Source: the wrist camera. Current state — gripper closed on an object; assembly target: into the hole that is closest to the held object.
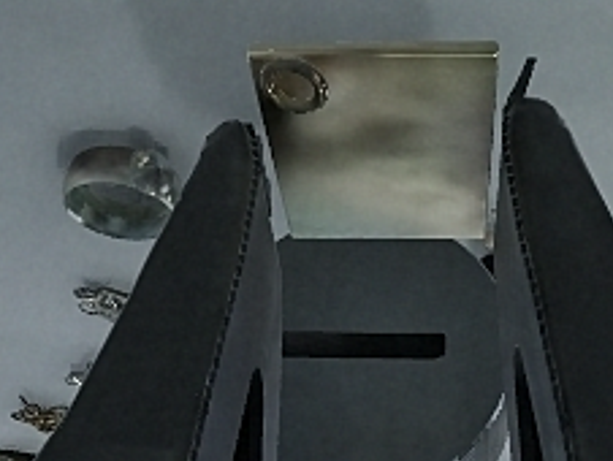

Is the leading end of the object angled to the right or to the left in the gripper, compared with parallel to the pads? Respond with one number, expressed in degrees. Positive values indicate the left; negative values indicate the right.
-3
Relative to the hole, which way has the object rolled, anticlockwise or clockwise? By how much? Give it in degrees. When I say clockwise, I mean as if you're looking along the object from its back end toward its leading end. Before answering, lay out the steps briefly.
Across its leading end, its midline runs from [294, 235] to [483, 233]
Matched to the hole, that would run from [294, 234] to [483, 234]
So it's rolled about 1° anticlockwise
So: 1 degree anticlockwise
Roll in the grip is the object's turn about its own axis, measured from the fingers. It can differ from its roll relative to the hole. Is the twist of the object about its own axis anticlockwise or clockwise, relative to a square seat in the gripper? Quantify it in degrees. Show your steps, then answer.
Across its leading end, its midline runs from [294, 235] to [483, 233]
Square in the fingers, that would run from [294, 239] to [483, 230]
So it's rolled about 2° clockwise
So: 2 degrees clockwise
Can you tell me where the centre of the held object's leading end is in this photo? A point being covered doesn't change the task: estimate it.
[388, 235]
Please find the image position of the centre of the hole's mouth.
[359, 345]
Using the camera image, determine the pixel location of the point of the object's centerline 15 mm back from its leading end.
[373, 152]
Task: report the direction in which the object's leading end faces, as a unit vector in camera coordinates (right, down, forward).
[0.09, 0.57, 0.81]
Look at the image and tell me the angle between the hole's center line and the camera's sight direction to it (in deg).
24
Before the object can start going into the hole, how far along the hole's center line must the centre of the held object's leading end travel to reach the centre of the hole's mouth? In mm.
32.5 mm
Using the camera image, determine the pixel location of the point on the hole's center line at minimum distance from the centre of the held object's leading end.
[323, 219]
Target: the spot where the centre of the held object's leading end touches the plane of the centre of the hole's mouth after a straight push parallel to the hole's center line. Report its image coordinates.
[410, 359]
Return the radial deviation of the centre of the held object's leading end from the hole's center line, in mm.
6.7
